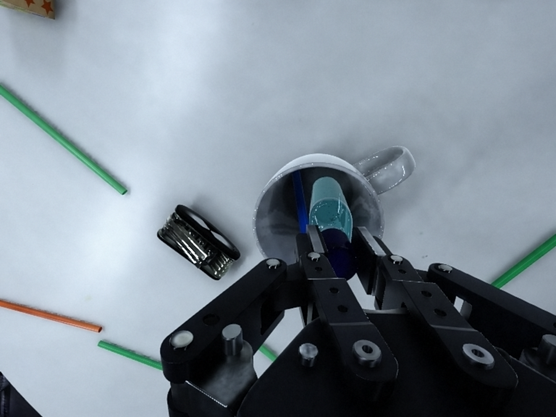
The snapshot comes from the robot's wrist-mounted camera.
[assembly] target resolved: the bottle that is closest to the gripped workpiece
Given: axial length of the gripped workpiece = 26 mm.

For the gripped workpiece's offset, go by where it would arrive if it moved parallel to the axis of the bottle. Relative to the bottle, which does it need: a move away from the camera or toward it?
away
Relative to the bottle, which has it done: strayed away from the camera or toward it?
toward
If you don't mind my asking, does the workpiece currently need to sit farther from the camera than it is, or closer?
farther
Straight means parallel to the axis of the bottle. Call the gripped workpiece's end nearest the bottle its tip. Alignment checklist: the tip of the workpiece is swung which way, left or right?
left
